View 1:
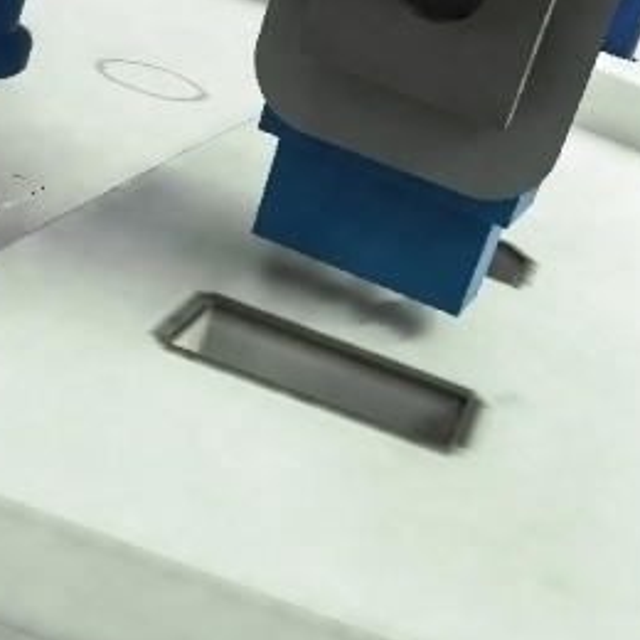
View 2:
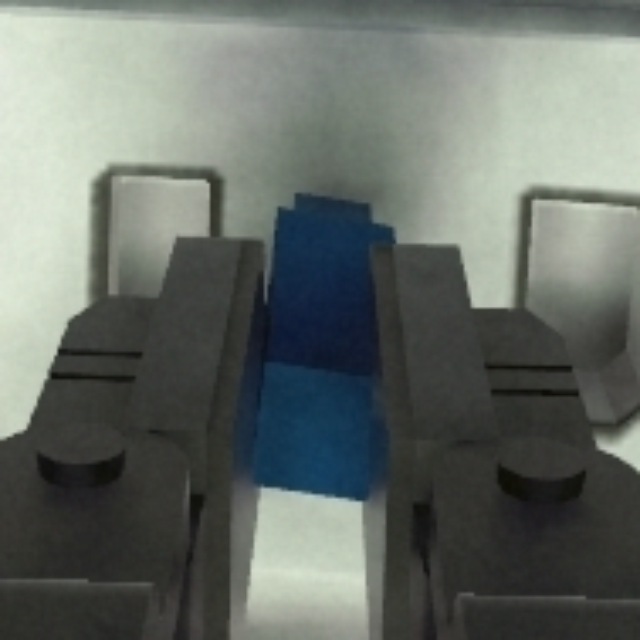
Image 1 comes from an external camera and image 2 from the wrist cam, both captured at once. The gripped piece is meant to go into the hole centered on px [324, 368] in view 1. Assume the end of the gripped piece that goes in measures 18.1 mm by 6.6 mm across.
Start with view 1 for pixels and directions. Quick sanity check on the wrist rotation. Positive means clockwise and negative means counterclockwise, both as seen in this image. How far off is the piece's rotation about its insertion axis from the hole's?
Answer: 4°
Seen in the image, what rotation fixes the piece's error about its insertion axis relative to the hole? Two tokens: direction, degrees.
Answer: anticlockwise 4
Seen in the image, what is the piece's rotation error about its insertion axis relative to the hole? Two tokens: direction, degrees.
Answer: clockwise 4
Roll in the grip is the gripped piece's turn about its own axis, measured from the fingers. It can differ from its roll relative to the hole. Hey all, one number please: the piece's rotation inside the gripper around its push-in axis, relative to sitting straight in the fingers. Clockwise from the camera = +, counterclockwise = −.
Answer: 5°
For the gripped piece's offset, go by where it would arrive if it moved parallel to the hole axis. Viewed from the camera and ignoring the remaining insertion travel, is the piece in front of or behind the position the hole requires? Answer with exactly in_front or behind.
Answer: behind
